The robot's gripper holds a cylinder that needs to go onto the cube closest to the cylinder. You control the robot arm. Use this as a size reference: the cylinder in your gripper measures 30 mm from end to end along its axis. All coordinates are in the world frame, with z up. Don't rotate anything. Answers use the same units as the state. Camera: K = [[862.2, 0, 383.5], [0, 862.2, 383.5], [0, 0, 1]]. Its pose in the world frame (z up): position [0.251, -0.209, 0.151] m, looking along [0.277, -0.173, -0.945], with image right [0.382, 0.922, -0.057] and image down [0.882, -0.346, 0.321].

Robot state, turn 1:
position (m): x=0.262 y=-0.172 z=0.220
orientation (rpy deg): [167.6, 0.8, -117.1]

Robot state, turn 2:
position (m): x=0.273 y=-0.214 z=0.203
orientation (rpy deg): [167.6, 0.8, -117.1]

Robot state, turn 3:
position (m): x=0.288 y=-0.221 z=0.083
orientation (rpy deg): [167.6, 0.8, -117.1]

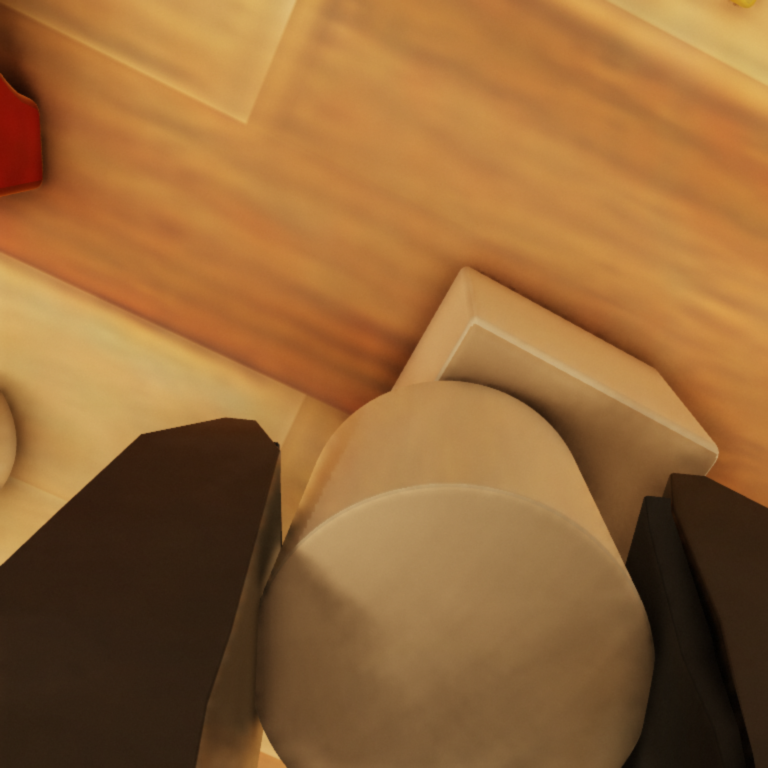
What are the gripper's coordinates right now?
x=0.288 y=-0.221 z=0.083
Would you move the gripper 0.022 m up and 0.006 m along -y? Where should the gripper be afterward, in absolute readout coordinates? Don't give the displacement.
x=0.288 y=-0.227 z=0.105
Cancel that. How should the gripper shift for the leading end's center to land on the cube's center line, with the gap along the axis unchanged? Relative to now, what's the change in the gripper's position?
x=0.003 y=0.008 z=0.000
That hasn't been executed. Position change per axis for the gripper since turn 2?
x=0.015 y=-0.007 z=-0.120
